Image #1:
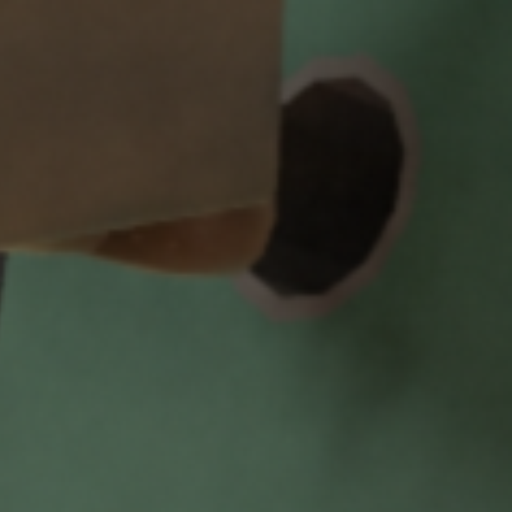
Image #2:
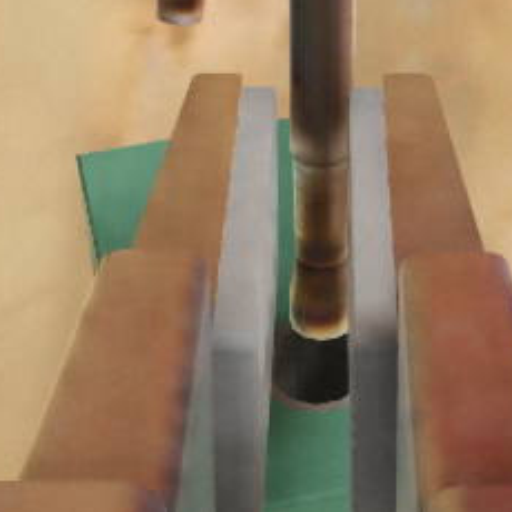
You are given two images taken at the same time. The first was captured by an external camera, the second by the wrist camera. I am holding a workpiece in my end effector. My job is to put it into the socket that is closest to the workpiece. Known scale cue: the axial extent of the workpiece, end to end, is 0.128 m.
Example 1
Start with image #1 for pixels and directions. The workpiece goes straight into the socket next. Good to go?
Not yet. Swing the workpiece's tail end 13° up in the image, pivoting on its leading end. Shift the workpiece 2.0 mm up in the image. Then slide it straight in.
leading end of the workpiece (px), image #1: (228, 205)
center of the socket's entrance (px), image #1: (319, 186)
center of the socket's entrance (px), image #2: (317, 363)
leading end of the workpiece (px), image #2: (321, 320)
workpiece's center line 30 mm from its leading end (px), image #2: (322, 42)
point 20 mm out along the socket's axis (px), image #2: (313, 221)
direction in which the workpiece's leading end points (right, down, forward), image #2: [0.02, 0.85, 0.52]
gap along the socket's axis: 4.0 mm
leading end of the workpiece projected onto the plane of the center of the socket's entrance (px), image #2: (322, 346)
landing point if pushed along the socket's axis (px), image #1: (296, 231)
